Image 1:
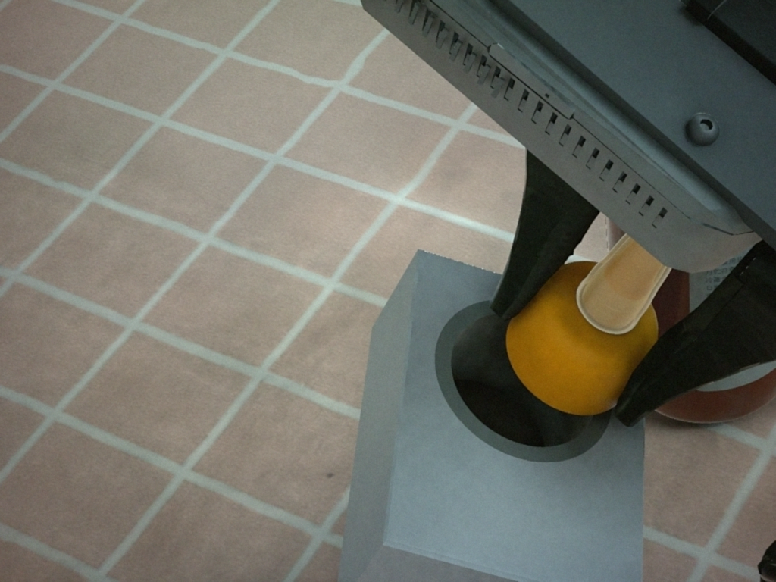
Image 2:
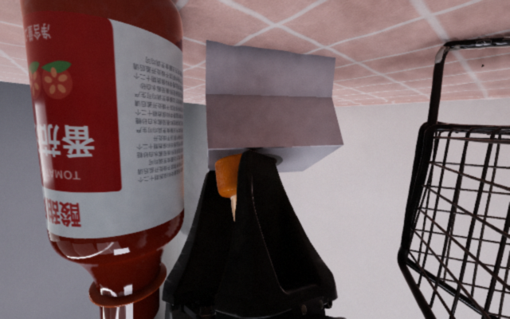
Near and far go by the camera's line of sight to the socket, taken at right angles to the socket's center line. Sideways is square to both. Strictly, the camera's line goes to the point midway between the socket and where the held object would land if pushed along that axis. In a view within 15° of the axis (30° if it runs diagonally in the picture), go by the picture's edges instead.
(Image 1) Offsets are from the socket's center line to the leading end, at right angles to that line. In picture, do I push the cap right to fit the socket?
No
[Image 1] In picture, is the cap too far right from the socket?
Yes
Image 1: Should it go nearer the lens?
Yes
